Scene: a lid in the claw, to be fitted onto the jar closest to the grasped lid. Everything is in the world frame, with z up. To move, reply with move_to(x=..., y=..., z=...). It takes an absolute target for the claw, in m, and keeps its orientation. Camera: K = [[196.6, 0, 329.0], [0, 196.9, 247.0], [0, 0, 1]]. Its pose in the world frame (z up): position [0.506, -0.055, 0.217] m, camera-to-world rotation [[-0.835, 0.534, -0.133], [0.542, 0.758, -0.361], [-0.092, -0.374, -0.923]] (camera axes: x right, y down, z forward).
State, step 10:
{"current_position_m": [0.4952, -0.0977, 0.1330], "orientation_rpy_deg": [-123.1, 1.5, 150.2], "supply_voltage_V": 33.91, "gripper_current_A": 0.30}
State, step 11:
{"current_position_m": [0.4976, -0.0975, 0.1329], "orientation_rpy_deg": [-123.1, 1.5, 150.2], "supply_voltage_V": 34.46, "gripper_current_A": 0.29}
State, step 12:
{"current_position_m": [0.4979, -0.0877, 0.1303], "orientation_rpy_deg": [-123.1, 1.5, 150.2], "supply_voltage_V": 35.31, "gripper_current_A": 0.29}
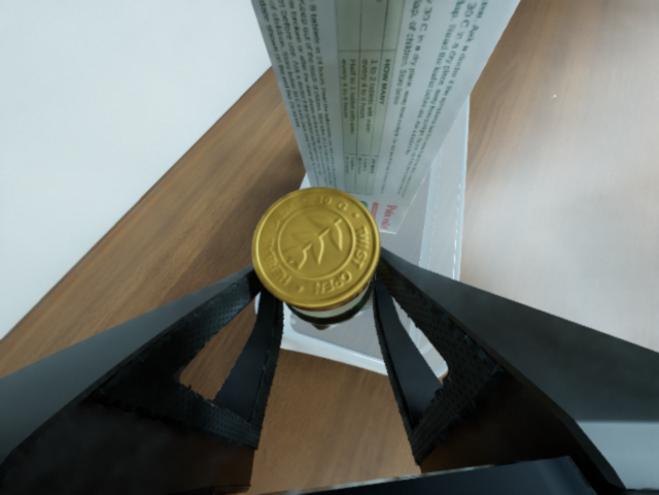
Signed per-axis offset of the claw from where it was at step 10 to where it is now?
[0.0027, 0.0100, -0.0027]
